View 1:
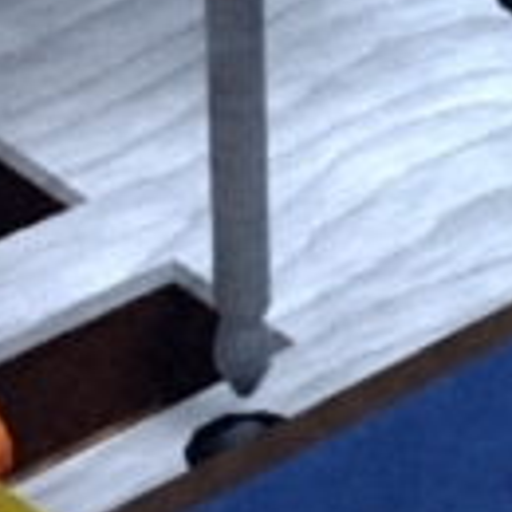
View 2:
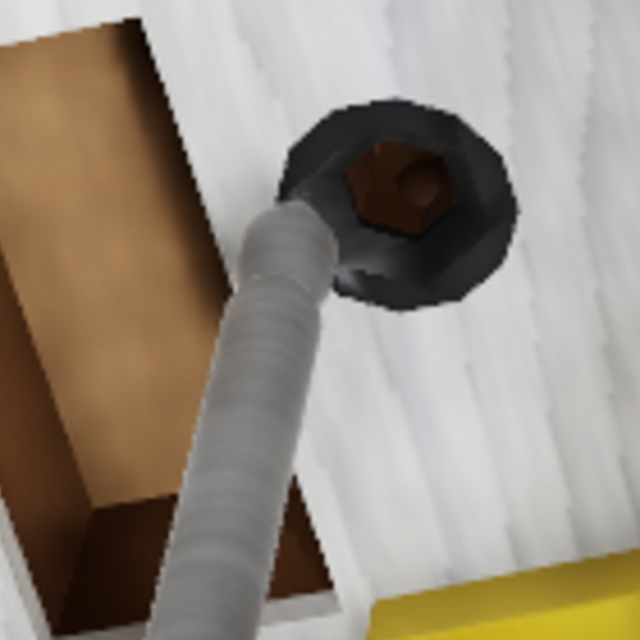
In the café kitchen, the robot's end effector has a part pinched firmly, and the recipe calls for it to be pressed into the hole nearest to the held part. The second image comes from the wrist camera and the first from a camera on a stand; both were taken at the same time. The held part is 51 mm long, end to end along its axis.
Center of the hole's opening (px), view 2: [396, 205]
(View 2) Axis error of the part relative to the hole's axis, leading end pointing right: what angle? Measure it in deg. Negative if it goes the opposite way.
-1
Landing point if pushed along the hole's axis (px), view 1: [243, 421]
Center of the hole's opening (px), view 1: [256, 455]
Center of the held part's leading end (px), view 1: [244, 391]
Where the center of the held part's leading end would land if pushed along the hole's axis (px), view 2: [305, 184]
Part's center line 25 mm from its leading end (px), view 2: [215, 576]
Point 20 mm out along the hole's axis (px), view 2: [339, 455]
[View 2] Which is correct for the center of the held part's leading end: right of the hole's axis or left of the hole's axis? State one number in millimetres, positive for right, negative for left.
-3.9
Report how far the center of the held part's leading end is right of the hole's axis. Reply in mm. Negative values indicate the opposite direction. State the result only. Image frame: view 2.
-3.9
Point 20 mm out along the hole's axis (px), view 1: [268, 217]
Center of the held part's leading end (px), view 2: [297, 214]
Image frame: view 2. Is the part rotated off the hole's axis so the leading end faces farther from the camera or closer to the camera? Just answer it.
Closer
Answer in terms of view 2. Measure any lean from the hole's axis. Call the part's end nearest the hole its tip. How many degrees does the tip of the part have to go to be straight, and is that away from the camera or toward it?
4°, away from the camera
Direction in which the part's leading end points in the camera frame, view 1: [-0.02, 0.87, 0.50]
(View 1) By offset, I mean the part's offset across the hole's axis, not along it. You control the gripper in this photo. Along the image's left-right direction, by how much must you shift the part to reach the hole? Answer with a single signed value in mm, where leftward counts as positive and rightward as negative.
-1.0 mm
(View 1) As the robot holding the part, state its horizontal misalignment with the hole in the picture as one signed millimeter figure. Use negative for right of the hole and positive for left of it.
+1.0 mm
